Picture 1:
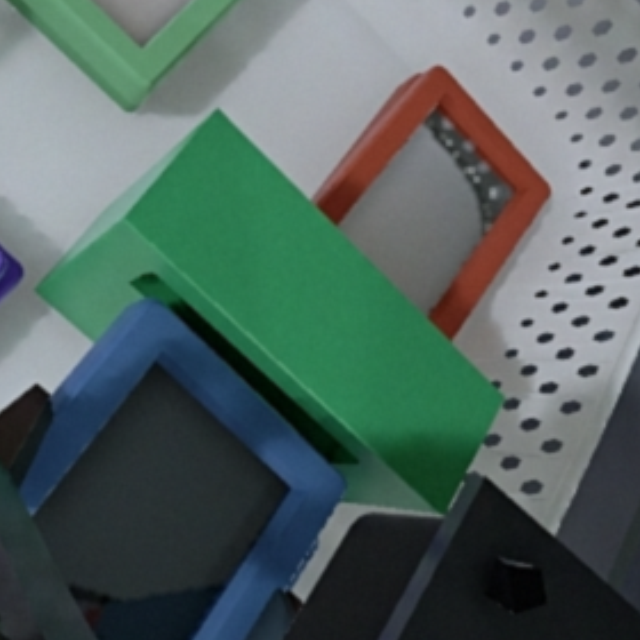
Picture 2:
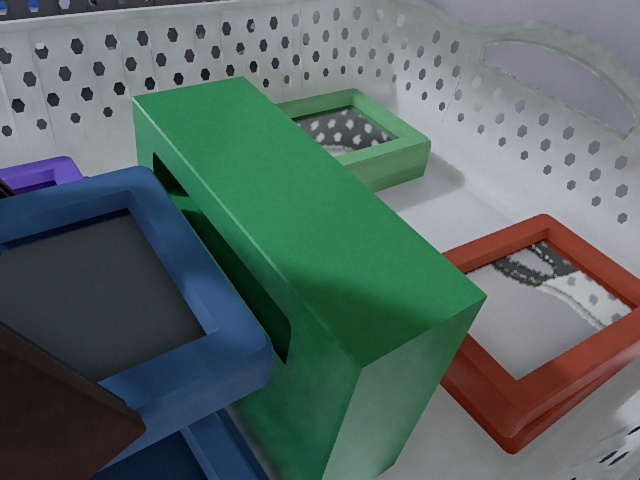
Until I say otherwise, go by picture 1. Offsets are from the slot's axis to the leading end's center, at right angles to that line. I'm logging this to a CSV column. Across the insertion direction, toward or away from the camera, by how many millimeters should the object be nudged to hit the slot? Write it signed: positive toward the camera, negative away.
2
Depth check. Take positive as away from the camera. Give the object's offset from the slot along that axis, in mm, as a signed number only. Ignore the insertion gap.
+2
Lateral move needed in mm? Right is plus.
-2 mm
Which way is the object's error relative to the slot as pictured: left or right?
Right
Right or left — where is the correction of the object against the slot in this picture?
Left
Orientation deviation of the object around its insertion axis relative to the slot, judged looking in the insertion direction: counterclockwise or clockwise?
clockwise
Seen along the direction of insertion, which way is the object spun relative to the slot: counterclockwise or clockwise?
It's spun clockwise.
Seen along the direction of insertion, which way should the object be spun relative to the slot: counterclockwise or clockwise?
It should be spun counterclockwise.
